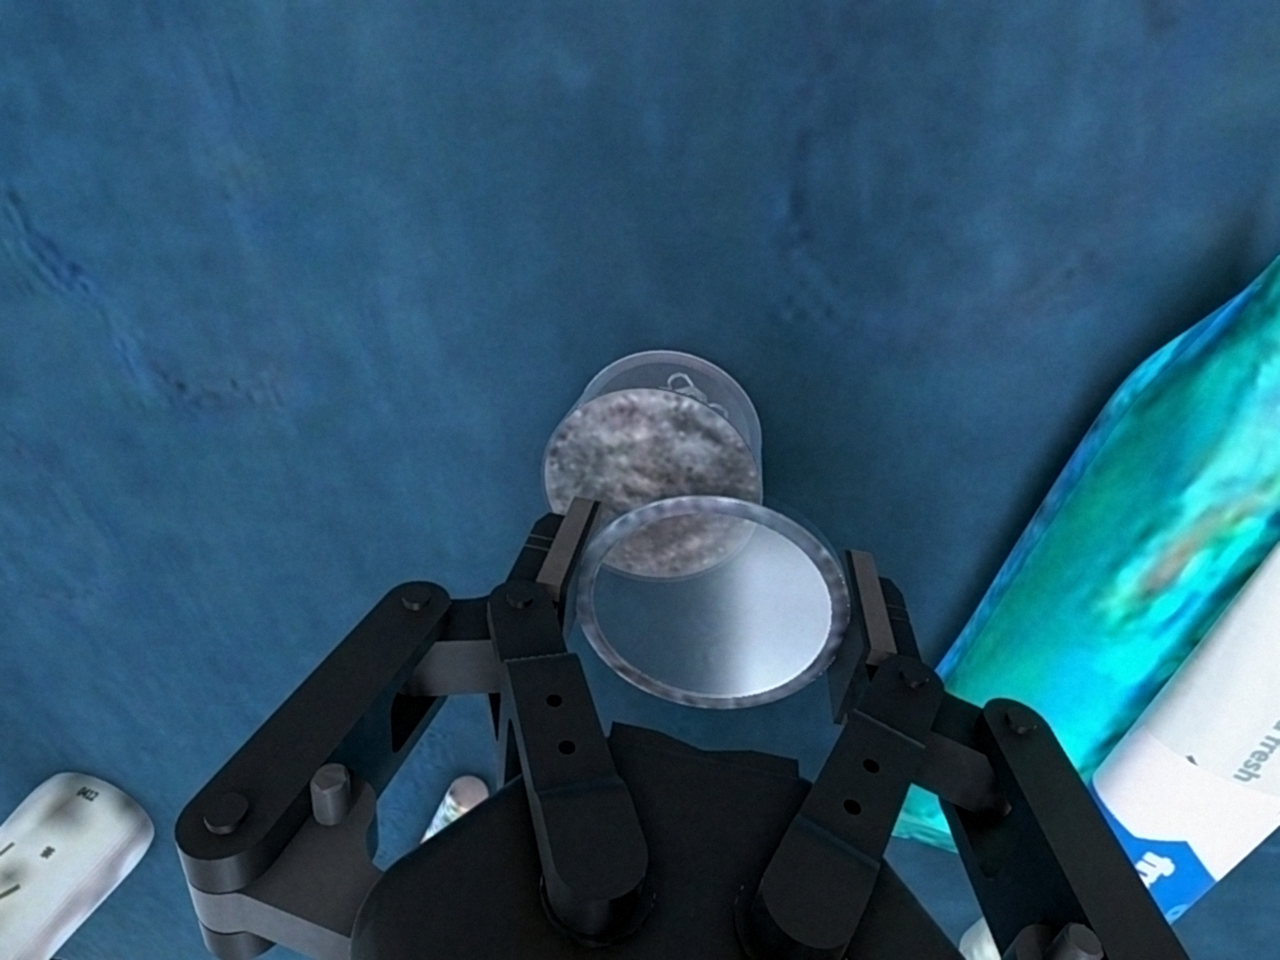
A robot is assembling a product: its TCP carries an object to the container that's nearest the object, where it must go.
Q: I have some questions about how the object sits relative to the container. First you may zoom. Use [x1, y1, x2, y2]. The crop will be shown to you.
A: [480, 310, 1070, 900]
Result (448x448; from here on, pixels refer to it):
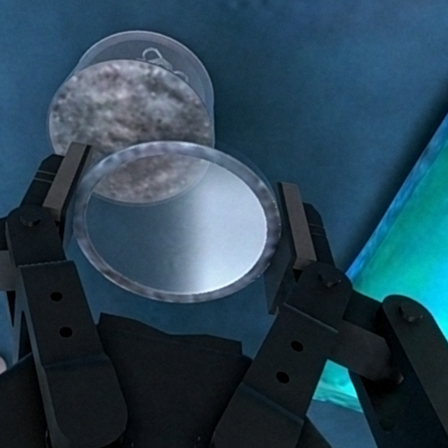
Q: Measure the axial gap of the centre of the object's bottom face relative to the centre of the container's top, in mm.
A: 30.2 mm
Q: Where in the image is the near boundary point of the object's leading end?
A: (197, 134)
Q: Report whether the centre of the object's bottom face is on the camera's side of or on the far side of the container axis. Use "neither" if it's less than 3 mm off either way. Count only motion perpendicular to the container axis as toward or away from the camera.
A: far side
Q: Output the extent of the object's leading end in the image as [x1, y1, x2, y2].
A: [77, 131, 277, 288]
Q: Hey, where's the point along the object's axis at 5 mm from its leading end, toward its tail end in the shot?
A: (173, 227)
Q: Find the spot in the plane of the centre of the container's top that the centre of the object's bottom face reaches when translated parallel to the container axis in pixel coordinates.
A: (182, 161)
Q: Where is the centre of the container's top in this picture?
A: (129, 136)
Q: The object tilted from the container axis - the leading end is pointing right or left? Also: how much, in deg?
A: left, 1°
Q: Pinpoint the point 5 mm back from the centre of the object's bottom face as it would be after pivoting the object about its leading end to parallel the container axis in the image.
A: (173, 227)
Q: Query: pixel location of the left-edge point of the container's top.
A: (47, 117)
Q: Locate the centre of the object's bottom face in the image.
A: (174, 216)
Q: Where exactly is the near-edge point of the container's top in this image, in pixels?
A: (144, 59)
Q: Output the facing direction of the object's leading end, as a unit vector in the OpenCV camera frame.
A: [0.15, -0.51, 0.84]
